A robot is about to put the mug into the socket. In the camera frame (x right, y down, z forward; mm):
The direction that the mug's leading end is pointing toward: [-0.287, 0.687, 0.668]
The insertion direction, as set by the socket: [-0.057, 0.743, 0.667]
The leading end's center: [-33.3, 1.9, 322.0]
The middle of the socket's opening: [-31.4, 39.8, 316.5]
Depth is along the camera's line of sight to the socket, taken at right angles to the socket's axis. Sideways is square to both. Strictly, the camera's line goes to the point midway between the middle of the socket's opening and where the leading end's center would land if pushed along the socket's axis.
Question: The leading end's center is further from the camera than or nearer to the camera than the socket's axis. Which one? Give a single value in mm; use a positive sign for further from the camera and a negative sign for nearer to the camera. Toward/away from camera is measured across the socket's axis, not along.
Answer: 30
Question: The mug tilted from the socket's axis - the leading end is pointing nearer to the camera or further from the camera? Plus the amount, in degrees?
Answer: Further, 3°
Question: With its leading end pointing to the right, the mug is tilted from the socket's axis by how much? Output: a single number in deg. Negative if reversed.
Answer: -13
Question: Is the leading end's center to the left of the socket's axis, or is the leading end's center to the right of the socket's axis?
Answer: Left
